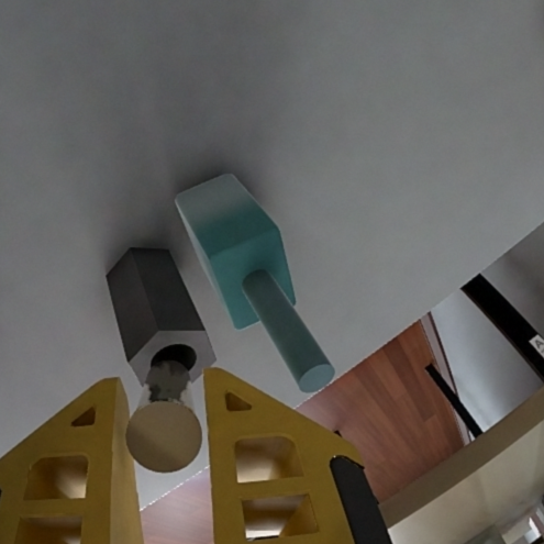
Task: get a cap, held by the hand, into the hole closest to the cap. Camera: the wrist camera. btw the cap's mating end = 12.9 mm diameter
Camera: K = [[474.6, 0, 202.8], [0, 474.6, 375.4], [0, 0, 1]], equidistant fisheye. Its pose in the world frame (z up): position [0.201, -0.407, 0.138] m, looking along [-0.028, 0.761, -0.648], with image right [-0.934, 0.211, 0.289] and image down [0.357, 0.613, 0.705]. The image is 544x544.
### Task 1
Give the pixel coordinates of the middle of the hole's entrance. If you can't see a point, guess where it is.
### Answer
(173, 361)

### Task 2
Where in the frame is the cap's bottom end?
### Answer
(168, 381)

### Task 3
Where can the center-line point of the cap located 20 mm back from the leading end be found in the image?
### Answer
(166, 401)

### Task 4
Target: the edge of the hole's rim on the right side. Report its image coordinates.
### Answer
(196, 353)

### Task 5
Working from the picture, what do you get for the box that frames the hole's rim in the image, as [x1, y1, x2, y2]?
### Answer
[150, 343, 196, 378]

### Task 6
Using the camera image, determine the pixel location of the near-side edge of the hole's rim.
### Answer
(168, 345)

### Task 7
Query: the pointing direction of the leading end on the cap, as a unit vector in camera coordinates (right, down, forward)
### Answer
[-0.05, -0.23, 0.97]

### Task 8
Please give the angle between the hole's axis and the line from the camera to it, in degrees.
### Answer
47°

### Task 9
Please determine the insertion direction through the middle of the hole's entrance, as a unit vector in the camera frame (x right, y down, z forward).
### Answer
[-0.29, -0.70, 0.65]

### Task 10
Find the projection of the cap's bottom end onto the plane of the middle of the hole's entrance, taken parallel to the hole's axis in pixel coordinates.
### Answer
(163, 366)

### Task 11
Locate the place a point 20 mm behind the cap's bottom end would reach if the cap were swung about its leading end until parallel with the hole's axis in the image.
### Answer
(187, 437)

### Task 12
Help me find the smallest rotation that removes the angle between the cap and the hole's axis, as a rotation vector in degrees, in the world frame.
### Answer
[-36, -4, 0]

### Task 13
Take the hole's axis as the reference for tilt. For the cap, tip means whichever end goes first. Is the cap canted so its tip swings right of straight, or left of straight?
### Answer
Right

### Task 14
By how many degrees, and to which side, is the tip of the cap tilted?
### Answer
5° to the right

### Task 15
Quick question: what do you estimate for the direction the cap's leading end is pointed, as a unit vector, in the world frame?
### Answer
[-0.06, 0.59, -0.81]

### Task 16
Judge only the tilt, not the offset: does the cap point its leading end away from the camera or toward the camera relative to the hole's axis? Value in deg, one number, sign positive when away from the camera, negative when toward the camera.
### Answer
36

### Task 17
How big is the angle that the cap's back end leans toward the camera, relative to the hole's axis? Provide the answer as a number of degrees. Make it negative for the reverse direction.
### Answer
36

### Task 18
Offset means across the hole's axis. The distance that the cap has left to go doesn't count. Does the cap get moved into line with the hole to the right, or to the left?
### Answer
right

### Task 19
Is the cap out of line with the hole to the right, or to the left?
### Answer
left

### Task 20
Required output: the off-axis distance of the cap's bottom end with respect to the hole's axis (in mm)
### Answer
3 mm
